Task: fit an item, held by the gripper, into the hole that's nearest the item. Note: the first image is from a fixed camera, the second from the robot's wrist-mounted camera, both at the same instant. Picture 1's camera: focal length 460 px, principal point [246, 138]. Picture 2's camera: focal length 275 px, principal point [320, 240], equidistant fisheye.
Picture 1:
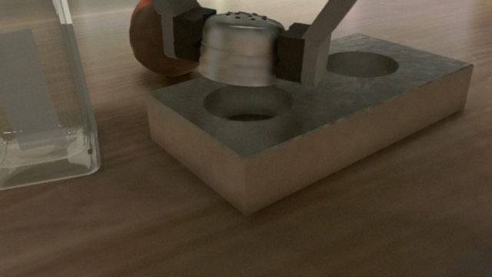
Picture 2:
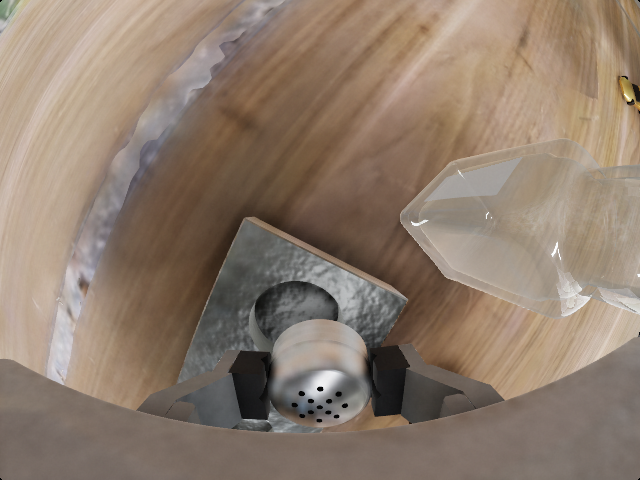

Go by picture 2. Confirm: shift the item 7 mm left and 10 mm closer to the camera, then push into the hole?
No. Swing the item's back end 4.6° right and 8.0° closer to the camera, pivoting on its leading end. Then make that move, and push it straight in.
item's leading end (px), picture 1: [240, 73]
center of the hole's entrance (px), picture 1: [248, 100]
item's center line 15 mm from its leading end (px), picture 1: [244, 34]
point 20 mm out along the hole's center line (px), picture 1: [247, 48]
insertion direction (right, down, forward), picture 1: [0.03, 0.87, 0.48]
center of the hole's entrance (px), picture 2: [296, 326]
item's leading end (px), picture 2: [319, 359]
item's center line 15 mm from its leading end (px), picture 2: [319, 389]
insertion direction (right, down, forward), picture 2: [-0.07, -0.10, 0.99]
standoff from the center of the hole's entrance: 6 mm
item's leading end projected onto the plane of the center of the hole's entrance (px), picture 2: [318, 350]
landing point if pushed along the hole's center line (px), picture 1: [241, 87]
